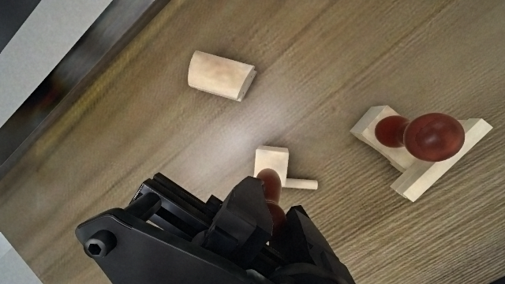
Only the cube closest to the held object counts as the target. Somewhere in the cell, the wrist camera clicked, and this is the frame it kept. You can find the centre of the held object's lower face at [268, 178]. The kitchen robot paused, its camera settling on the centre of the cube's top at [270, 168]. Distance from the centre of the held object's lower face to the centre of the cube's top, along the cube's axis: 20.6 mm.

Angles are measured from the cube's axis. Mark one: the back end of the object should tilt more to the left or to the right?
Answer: left
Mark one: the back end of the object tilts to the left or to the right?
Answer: right
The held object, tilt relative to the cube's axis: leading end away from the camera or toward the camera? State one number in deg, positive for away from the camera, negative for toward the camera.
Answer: -0.5
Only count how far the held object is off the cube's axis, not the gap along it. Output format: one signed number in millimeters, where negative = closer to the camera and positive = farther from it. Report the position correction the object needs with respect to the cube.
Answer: -3.2
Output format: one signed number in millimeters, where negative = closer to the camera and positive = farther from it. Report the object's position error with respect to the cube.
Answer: 3.2
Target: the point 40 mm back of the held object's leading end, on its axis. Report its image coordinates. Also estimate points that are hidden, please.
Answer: [267, 200]
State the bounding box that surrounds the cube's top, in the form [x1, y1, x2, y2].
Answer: [252, 149, 289, 186]
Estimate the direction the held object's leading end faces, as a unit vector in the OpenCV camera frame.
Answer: [0.07, -0.15, 0.99]
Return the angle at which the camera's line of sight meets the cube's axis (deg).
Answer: 14.8°
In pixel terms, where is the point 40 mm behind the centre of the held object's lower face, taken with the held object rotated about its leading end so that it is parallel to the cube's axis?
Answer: [263, 199]
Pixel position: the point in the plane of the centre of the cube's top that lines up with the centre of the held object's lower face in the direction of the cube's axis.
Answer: [269, 171]
